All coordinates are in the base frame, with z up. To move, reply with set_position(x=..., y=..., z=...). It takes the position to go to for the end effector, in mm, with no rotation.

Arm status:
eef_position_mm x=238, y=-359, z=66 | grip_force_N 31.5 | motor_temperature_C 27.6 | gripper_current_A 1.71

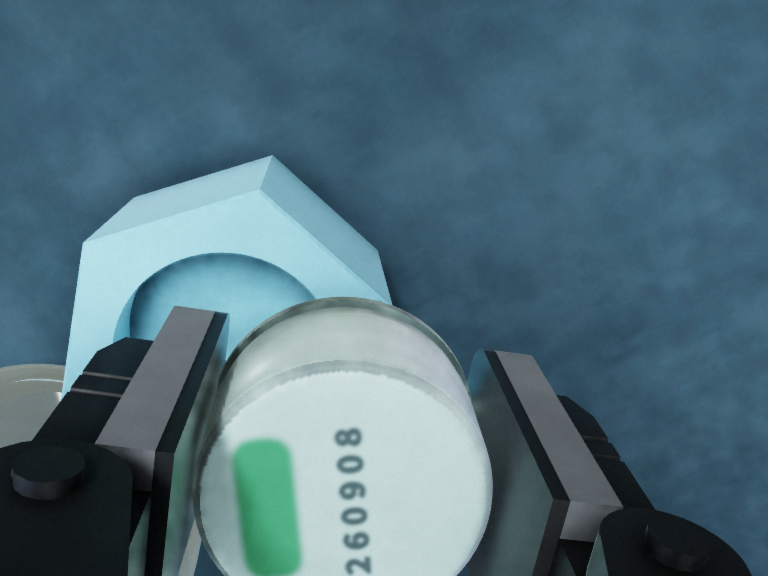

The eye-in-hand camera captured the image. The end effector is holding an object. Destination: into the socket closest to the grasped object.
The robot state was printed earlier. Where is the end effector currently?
x=238, y=-359, z=66
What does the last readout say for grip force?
31.5 N
